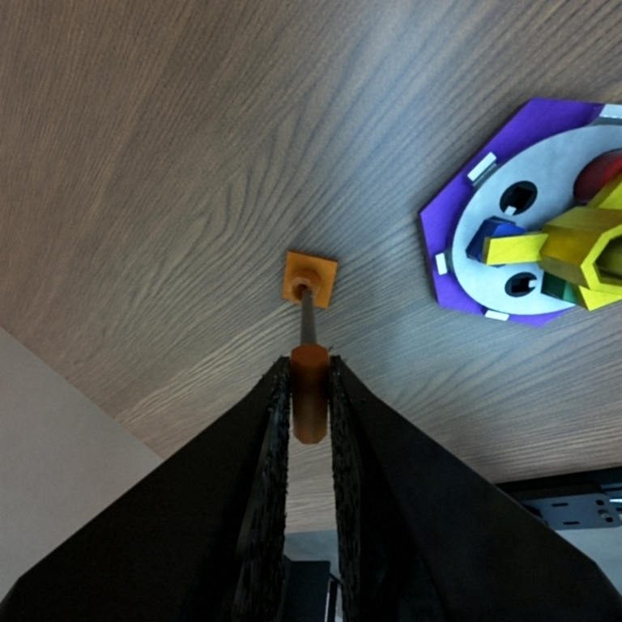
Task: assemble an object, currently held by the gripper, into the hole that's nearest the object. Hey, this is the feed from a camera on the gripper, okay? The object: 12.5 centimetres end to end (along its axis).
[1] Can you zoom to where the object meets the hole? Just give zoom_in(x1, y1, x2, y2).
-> zoom_in(250, 230, 350, 330)
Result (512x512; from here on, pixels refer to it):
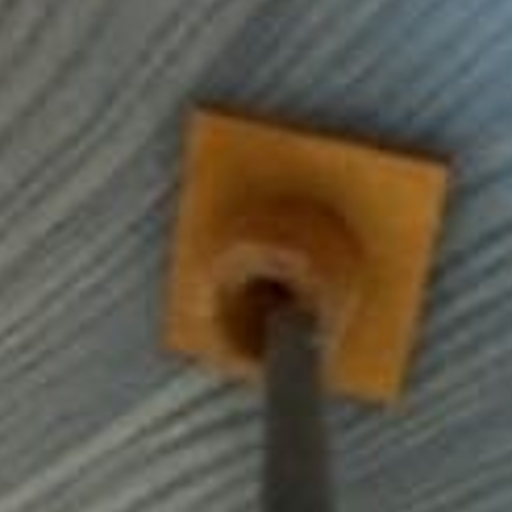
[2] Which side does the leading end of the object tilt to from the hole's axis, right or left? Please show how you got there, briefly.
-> Leading end at [293, 326]
50 mm back along its center line: [296, 457]
If it were straight, that would be at [208, 470]
The difference has a component of 86.7 px right
At about 7.48 px/mm, that's 86.7 / 7.48 = 11.6 mm
Its tail end leans asin(11.6 / 50) = 13° that way, so its leading end points left
Final answer: left
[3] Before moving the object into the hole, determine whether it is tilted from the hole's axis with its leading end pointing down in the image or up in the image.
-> down
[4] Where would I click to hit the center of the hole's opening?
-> [260, 316]
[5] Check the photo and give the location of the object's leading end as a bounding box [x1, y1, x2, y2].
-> [272, 306, 314, 346]
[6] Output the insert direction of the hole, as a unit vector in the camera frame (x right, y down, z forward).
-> [0.21, -0.44, 0.87]
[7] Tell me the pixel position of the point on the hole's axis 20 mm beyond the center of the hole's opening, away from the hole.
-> [228, 363]
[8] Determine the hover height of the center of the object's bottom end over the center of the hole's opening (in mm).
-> 3.5 mm
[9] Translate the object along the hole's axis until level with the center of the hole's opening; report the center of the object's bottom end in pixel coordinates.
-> [297, 318]
